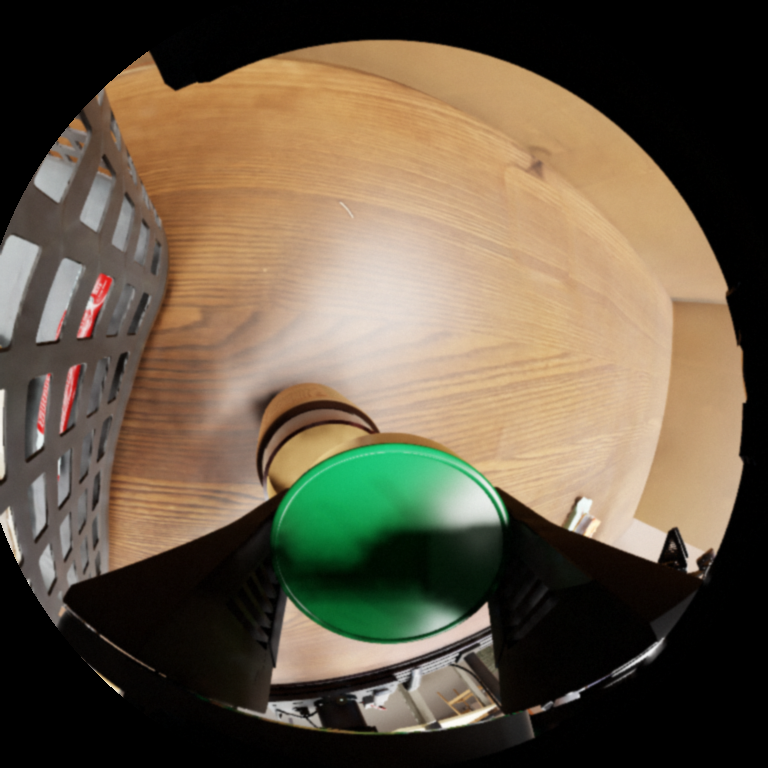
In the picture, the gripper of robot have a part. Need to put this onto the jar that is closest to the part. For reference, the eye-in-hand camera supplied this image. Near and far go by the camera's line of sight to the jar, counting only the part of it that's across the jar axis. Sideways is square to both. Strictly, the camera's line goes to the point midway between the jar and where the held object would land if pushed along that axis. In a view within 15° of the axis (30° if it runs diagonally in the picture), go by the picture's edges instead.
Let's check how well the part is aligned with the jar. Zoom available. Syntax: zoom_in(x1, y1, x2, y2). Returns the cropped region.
zoom_in(170, 320, 570, 720)
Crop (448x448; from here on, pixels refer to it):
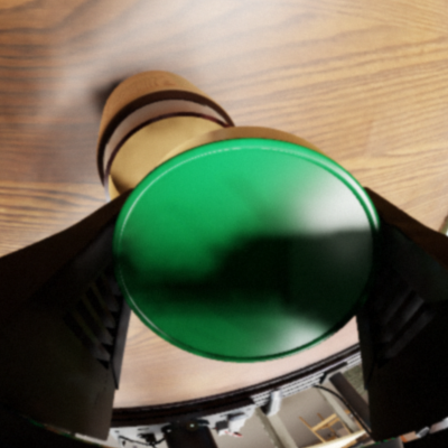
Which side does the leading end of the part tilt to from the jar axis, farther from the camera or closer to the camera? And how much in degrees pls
20.7° farther
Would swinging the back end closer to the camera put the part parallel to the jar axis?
no
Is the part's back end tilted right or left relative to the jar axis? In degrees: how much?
14.3° left
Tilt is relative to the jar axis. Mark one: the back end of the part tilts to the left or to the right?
left
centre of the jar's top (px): (181, 185)
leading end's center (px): (246, 238)
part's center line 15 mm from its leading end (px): (248, 263)
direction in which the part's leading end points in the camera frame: [-0.01, 0.07, 1.00]
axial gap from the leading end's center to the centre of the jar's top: 37.6 mm
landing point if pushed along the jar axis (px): (209, 181)
